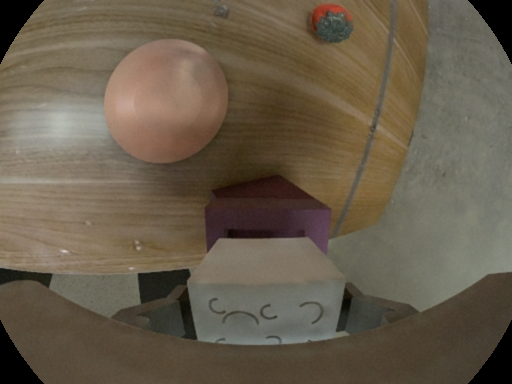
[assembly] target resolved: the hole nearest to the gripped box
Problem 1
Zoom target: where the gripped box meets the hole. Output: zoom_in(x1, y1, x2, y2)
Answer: zoom_in(150, 164, 370, 384)
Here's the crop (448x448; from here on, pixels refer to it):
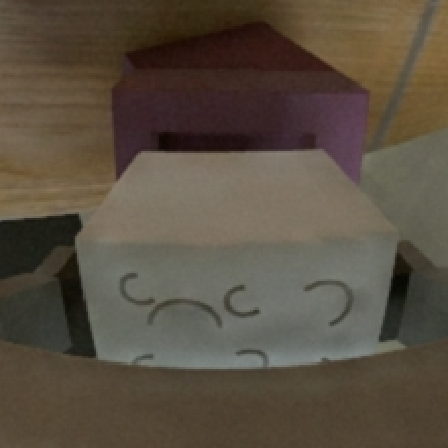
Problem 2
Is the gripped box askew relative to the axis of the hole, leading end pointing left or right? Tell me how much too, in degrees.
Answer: 0°
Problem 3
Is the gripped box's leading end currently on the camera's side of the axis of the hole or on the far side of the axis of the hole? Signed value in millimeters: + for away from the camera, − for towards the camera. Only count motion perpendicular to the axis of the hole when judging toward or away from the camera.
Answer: -4.2
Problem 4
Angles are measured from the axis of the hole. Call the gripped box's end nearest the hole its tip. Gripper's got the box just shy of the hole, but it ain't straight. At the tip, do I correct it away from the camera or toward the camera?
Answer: Toward
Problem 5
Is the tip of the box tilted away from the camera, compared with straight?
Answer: Yes
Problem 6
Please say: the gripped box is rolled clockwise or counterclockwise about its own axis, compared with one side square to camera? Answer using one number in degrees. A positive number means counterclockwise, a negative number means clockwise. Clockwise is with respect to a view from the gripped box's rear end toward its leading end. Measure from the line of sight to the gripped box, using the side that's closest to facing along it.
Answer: -2
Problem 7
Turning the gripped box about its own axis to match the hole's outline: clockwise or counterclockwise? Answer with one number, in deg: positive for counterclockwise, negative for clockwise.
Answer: -1
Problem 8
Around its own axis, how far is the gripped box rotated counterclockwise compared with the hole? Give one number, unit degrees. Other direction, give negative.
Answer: +1
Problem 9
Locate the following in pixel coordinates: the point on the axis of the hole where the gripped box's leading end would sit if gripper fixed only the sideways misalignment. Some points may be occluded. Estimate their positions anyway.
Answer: (234,245)
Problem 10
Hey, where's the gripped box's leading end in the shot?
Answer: (232,234)
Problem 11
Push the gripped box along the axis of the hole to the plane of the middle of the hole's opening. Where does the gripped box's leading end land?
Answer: (230,196)
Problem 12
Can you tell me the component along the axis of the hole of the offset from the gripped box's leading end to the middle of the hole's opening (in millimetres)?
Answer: 24.4 mm
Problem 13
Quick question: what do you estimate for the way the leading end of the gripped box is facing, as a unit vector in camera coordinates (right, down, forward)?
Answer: [0.02, -0.04, 1.00]
